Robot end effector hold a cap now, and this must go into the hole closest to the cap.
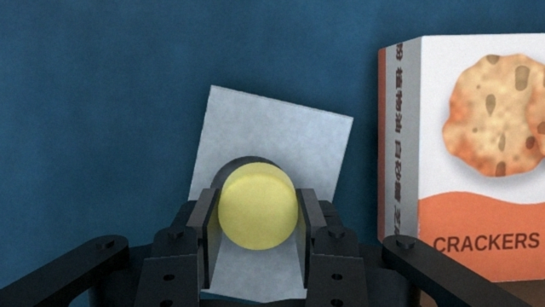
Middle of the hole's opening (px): [250, 196]
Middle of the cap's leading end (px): [258, 198]
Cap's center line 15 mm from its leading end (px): [258, 211]
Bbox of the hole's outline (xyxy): [209, 156, 292, 236]
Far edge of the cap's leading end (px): [259, 233]
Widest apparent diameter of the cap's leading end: 75 px
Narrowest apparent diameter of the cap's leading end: 71 px
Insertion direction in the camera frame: [-0.05, -0.16, 0.99]
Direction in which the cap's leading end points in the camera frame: [-0.03, -0.21, 0.98]
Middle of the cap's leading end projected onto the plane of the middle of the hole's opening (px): [258, 194]
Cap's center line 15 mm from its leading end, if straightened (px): [259, 209]
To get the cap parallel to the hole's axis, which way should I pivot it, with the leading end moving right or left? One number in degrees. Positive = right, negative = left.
-1
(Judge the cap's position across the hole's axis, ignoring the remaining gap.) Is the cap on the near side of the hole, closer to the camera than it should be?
Yes
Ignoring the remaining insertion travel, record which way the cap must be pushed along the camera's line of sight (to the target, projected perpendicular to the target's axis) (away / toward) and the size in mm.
Away, 0.8 mm
